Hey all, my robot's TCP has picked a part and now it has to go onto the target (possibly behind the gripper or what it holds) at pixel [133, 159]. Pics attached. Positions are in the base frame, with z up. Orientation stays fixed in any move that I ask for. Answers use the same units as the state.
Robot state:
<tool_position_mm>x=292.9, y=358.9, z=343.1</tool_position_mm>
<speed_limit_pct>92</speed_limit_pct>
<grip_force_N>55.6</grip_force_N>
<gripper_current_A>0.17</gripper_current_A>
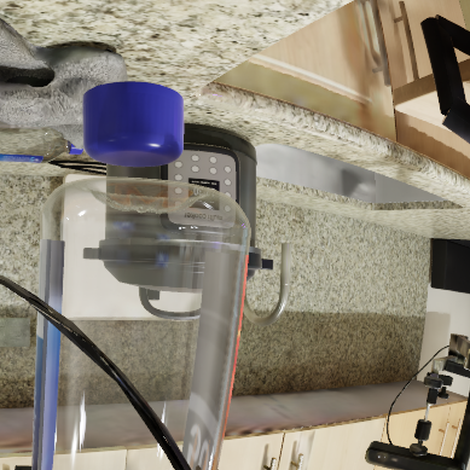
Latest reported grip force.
55.6 N
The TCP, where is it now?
x=292.9, y=358.9, z=343.1
